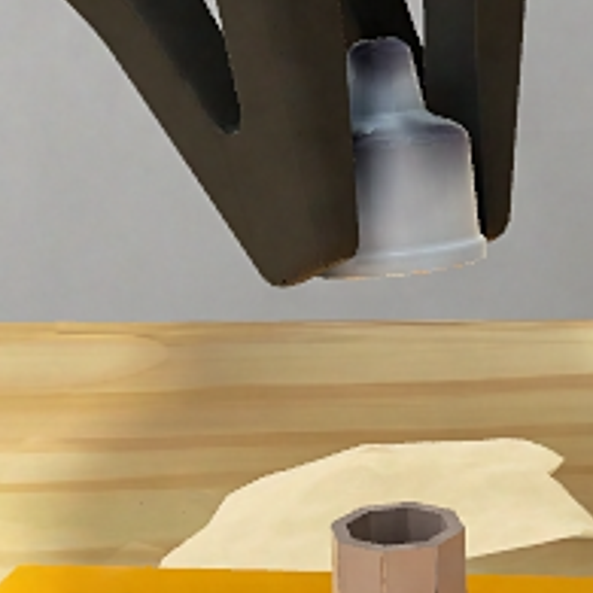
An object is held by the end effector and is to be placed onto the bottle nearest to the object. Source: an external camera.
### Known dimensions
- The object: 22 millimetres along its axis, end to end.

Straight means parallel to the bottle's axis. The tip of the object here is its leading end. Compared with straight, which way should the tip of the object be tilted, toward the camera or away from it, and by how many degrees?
Away from the camera, 6°
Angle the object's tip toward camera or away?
away
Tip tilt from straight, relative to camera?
6° toward the camera.
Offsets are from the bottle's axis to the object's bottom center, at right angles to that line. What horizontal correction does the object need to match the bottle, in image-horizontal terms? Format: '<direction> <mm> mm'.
left 1 mm
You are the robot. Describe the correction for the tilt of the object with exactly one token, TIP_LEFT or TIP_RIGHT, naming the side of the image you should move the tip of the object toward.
TIP_LEFT
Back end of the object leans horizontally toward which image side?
Left
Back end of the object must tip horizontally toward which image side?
Right
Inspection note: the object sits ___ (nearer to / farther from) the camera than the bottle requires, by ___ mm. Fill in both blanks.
Farther from, 9 mm
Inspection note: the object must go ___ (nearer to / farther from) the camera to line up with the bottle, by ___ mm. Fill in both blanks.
Nearer to, 9 mm
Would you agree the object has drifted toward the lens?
No
